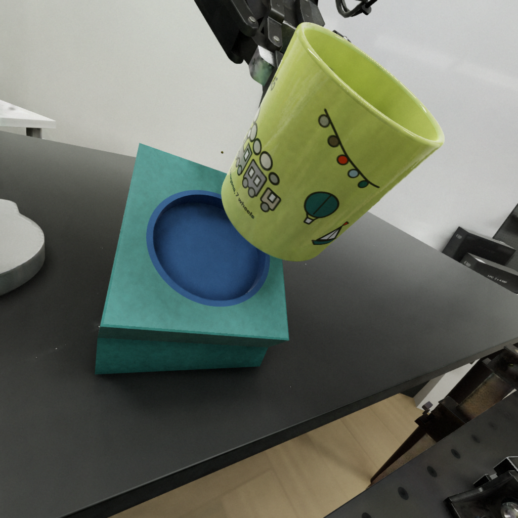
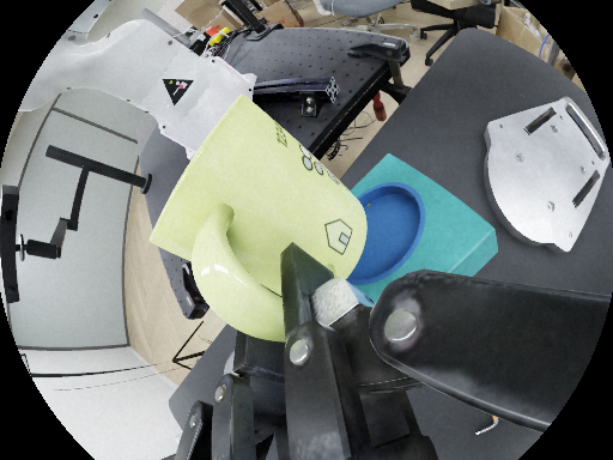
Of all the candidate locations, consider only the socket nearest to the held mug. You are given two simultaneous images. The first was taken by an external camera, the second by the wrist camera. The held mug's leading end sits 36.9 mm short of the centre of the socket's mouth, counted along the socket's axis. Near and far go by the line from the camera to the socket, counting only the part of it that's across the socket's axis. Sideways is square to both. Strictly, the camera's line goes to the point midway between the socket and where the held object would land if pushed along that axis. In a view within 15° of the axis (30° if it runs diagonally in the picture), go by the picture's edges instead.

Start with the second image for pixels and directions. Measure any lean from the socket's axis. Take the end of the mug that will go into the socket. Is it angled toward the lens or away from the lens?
Away from the lens
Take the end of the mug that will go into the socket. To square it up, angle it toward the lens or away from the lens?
Toward the lens
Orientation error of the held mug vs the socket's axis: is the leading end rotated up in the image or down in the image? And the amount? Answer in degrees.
0.2° up
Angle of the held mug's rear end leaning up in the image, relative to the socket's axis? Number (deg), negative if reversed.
-0.2
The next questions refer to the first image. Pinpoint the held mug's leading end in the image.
(276, 212)
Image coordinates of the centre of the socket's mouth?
(214, 243)
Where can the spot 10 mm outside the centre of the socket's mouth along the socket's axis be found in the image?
(219, 237)
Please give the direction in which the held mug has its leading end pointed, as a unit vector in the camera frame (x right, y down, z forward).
[-0.45, 0.53, 0.72]
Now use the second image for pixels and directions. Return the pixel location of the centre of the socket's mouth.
(370, 228)
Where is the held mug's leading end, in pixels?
(315, 243)
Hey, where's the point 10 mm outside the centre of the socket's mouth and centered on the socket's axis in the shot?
(363, 222)
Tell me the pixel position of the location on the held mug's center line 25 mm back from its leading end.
(289, 227)
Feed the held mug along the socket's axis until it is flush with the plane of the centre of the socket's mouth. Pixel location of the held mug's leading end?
(347, 265)
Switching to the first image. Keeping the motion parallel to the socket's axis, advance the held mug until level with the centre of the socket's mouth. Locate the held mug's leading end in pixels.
(251, 236)
